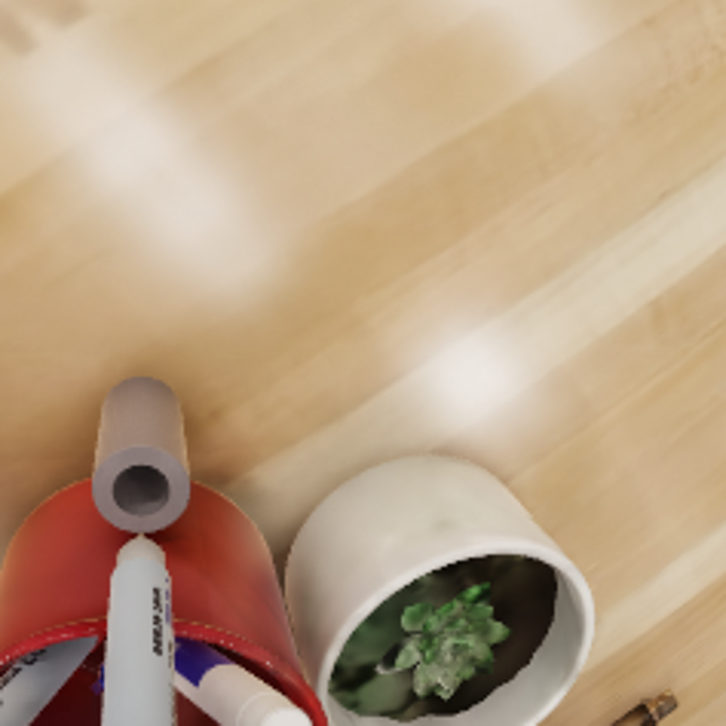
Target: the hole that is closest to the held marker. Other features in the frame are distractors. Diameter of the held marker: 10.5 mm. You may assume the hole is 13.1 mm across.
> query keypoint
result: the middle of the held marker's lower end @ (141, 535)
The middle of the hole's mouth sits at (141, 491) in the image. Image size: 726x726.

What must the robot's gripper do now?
Tilt the held marker's tail end 2° to the near side, pivoting on its leading end. Move the held marker 4.1 mm to the far side. Then slide it straight in.
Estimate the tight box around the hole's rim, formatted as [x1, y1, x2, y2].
[112, 465, 170, 516]
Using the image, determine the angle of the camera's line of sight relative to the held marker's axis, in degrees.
33°
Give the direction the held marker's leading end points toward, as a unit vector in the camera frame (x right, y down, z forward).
[-0.02, -0.31, 0.95]
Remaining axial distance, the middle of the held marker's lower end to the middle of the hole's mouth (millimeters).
26.6 mm
